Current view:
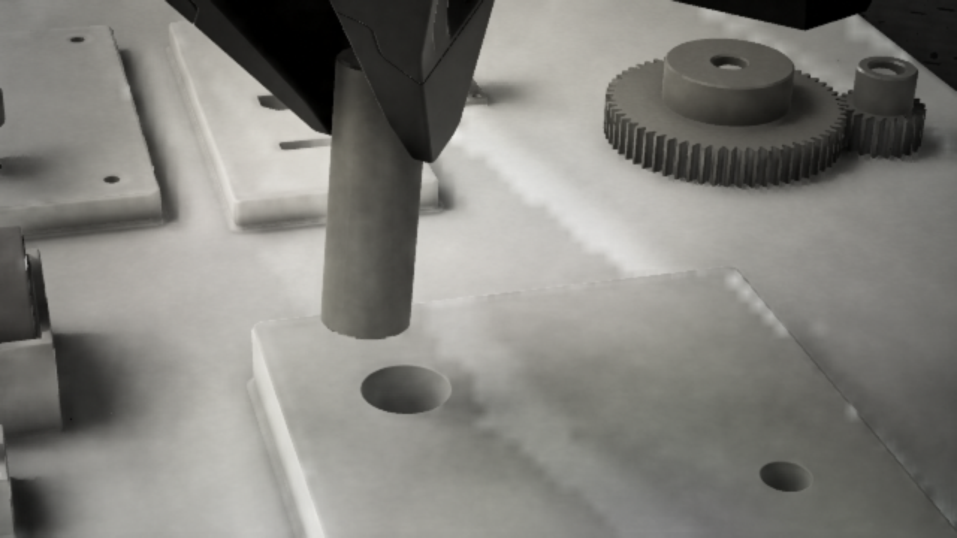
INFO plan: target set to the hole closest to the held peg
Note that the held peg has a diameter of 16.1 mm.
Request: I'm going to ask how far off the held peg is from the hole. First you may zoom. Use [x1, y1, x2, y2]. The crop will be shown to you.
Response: [50, 18, 570, 538]
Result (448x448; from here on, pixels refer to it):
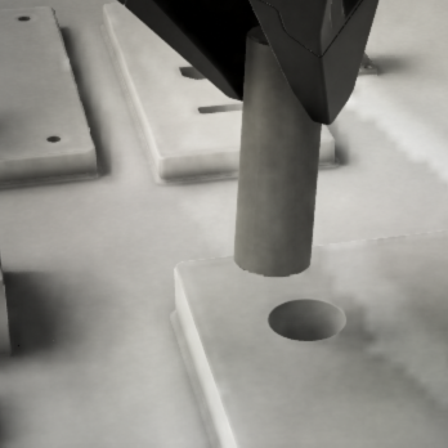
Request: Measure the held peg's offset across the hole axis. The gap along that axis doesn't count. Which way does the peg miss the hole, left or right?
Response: left
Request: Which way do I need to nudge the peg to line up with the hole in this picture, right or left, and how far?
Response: Right, 7.5 mm
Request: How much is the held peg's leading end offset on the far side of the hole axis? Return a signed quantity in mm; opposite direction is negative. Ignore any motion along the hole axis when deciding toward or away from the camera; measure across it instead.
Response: -7.7
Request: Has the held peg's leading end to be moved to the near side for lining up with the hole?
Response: no
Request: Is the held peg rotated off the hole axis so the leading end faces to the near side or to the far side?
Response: near side
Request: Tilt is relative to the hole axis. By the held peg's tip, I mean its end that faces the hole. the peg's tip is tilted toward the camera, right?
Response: yes
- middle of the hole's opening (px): [307, 319]
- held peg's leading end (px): [271, 261]
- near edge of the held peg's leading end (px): [271, 278]
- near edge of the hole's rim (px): [307, 340]
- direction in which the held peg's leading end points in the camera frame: [-0.09, 0.92, 0.38]
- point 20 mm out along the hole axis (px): [307, 240]
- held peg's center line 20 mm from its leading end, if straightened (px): [271, 177]
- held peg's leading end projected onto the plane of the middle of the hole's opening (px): [272, 338]
